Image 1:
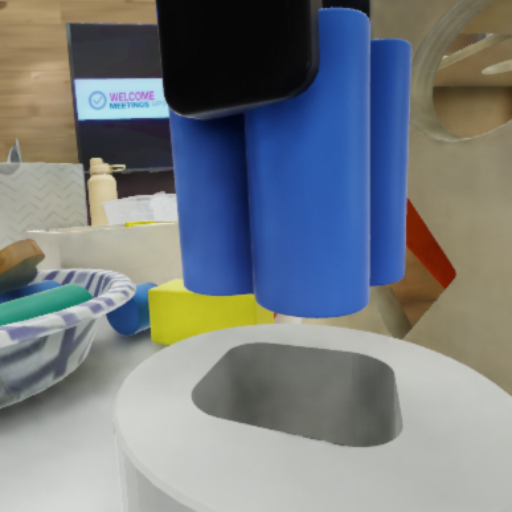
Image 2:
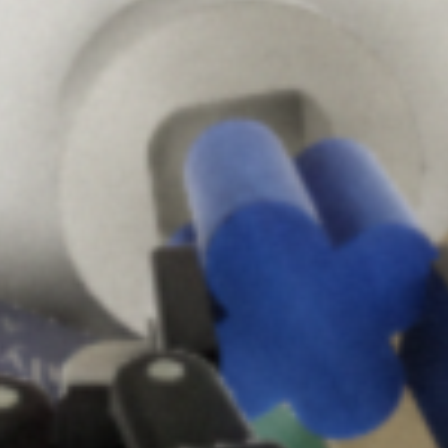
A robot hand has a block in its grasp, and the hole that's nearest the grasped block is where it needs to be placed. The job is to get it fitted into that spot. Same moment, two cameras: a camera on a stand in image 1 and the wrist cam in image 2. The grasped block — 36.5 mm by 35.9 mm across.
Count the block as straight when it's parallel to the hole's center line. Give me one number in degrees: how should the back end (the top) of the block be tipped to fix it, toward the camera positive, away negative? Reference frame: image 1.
-5°
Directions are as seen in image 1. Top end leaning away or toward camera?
toward
